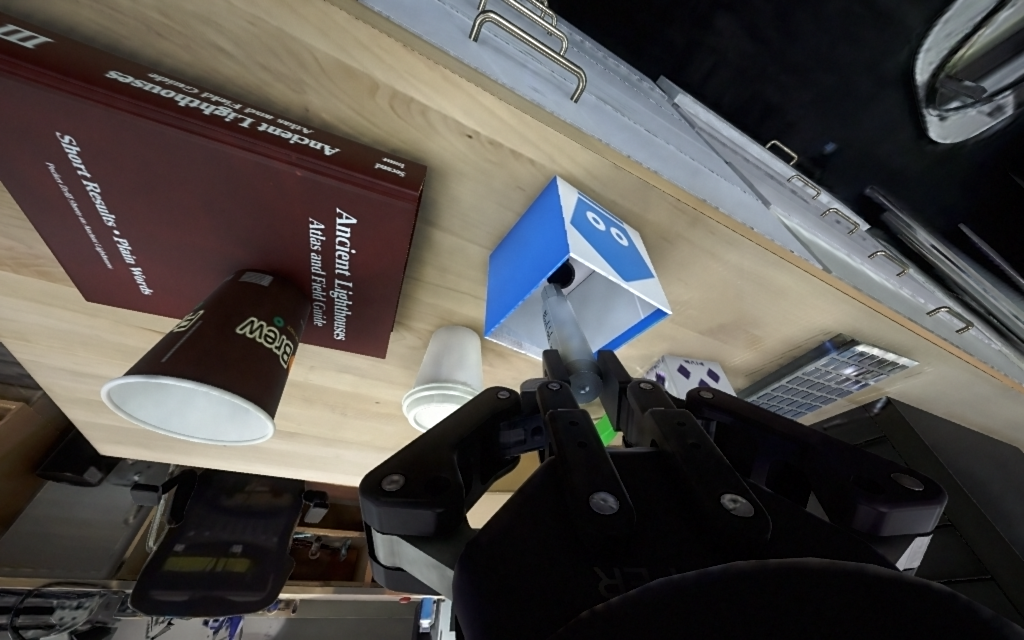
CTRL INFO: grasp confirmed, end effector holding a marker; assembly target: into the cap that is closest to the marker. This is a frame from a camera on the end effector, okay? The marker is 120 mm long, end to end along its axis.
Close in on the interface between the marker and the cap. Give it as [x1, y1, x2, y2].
[500, 250, 600, 350]
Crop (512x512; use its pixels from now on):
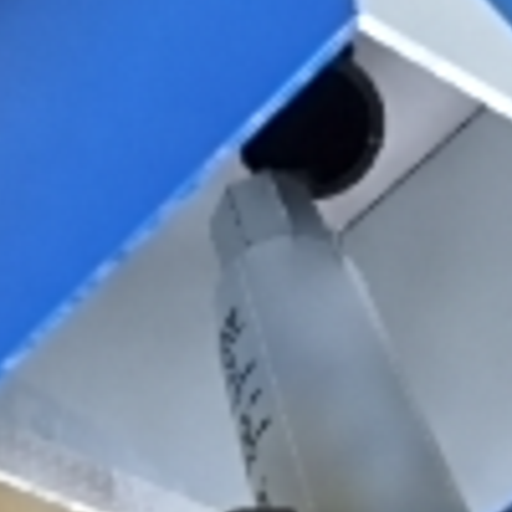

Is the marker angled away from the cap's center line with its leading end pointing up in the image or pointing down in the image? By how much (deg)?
14° up

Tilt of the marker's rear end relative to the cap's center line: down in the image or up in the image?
down

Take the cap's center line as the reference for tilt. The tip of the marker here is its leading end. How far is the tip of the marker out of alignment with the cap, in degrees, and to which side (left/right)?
2 degrees, left

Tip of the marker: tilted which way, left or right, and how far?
2° to the left

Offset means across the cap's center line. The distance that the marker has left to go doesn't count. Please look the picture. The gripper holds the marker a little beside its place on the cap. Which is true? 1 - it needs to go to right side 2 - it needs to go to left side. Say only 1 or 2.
1

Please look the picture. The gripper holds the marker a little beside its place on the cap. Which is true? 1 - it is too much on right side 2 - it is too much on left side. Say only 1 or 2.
2

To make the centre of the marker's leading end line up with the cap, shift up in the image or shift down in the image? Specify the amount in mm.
14.0 mm up

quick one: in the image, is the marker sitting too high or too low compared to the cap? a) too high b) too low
b
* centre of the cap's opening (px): [310, 125]
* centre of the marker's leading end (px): [264, 223]
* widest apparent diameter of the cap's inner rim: 123 px
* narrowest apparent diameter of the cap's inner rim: 119 px
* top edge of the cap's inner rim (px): [312, 63]
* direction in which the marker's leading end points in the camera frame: [-0.02, -0.40, 0.91]
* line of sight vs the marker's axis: 21°
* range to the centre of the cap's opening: 27.0 cm

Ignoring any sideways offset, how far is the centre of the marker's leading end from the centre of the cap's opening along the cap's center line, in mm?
Can't tell exactly from nearly end-on: probably 0 to 10 mm. A side view would help.
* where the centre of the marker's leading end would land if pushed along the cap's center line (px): [261, 220]
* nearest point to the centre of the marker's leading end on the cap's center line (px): [314, 126]
